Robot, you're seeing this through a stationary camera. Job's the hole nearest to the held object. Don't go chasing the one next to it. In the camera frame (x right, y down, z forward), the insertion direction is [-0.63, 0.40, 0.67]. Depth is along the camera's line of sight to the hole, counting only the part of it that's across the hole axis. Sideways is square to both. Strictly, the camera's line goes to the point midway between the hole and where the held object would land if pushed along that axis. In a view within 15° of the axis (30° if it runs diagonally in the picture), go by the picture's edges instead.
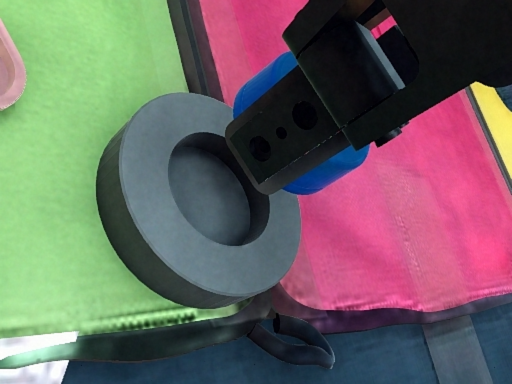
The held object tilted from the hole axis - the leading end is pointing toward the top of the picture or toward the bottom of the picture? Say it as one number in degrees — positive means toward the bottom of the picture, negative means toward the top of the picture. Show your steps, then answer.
Leading end at [282, 137]
10 mm back along its center line: [304, 121]
If it were straight, that would be at [305, 122]
The difference has a component of 0.2 px toward the top of the picture
At about 3.34 px/mm, that's 0.2 / 3.34 = 0.1 mm
Its back end leans asin(0.1 / 10) = 1° that way, so its leading end points toward the bottom of the picture
So: 1
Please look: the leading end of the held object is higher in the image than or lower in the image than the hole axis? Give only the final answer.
Higher
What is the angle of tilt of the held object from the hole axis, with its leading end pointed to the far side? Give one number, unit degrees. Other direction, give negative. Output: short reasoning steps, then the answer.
Leading end at [282, 137]
10 mm back along its center line: [304, 121]
If it were straight, that would be at [305, 122]
The difference has a component of 0.1 px to the near side
At about 1.83 px/mm, that's 0.1 / 1.83 = 0.1 mm
Its back end leans asin(0.1 / 10) = 1° that way, so its leading end points to the far side
So: 1
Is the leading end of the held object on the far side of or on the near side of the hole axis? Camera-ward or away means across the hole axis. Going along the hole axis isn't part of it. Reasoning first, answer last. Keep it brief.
Leading end at [282, 137], hole at [222, 187]
Gap along the axis ≈ 30.3 mm
Pushed straight in, it lands at [225, 178]
Its miss has a component of 8.1 px to the far side
Scale that way ≈ 1.99 px/mm
Offset = 8.1 / 1.99 = 4.1 mm
So: Far side
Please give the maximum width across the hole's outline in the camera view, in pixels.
125
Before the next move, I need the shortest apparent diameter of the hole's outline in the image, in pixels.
88
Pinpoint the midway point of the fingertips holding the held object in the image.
[305, 129]
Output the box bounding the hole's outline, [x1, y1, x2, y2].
[168, 132, 269, 246]
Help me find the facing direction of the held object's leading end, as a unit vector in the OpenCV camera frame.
[-0.62, 0.40, 0.67]
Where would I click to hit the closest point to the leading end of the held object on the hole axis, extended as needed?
[280, 147]
